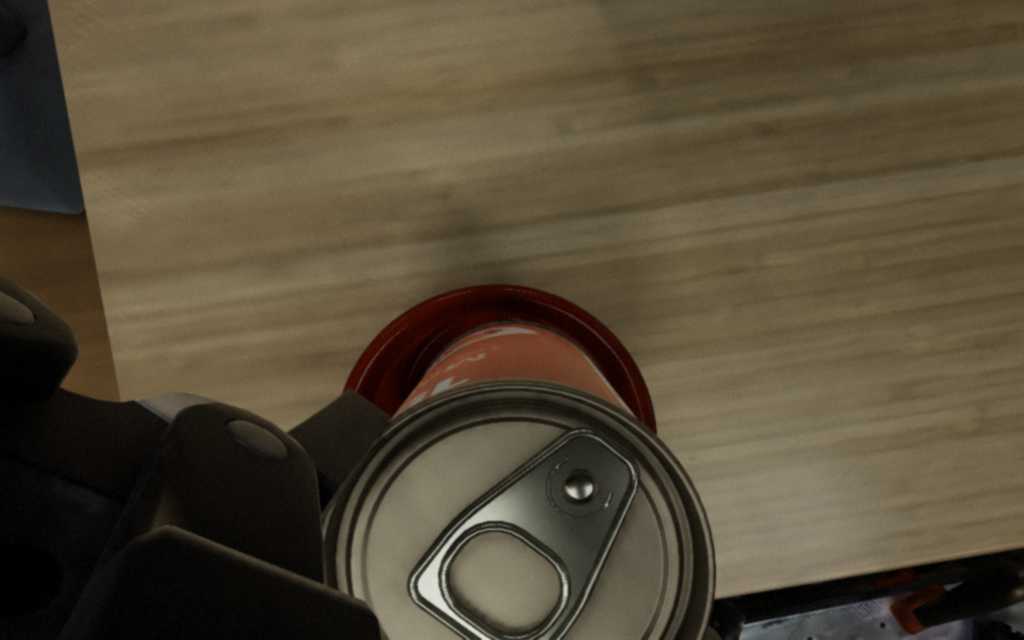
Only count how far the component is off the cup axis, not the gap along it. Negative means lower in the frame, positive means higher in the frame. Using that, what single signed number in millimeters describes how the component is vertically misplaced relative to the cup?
+9.6 mm
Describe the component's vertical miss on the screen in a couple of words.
Too far up
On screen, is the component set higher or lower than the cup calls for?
higher
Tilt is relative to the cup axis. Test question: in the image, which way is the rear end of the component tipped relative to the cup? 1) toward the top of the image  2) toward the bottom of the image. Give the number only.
2
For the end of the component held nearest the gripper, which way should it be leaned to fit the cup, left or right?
right
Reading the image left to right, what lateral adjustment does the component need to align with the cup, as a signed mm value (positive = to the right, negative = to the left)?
-4.3 mm
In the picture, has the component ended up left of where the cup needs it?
No
